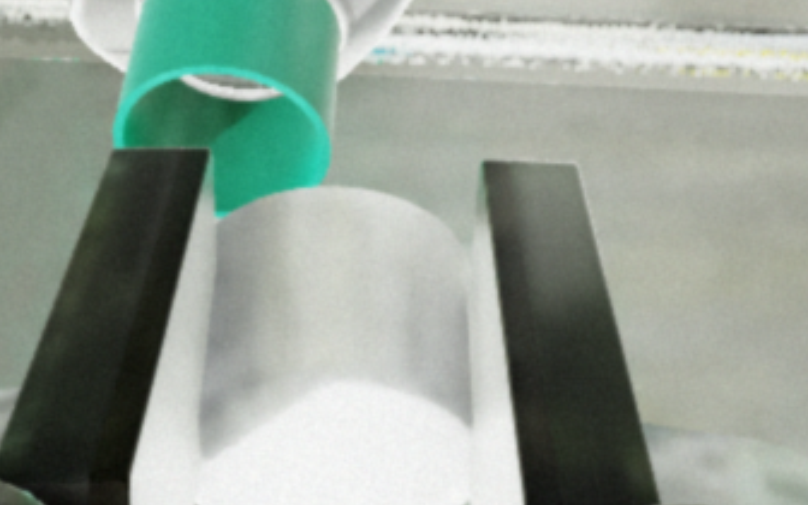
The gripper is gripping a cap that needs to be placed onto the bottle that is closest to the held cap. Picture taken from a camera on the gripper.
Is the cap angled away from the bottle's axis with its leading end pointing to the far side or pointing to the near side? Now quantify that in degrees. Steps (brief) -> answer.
Leading end at [328, 282]
10 mm back along its center line: [330, 382]
If it were straight, that would be at [320, 383]
The difference has a component of 2.5 px to the near side
At about 7.35 px/mm, that's 2.5 / 7.35 = 0.3 mm
Its tail end leans asin(0.3 / 10) = 2° that way, so its leading end points to the far side
Answer: far side, 2 degrees
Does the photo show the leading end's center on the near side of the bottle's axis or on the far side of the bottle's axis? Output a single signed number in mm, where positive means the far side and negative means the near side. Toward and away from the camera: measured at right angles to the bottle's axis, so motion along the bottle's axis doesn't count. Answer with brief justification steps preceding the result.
Leading end at [328, 282], bottle at [221, 146]
Gap along the axis ≈ 16.5 mm
Pushed straight on, it lands at [340, 139]
Its miss has a component of 21.1 px to the near side
Scale that way ≈ 7.57 px/mm
Offset = 21.1 / 7.57 = 2.8 mm
Answer: -2.8
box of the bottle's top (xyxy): [114, 66, 330, 218]
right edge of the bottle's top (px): [331, 159]
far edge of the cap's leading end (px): [314, 367]
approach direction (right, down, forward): [0.08, -0.73, 0.68]
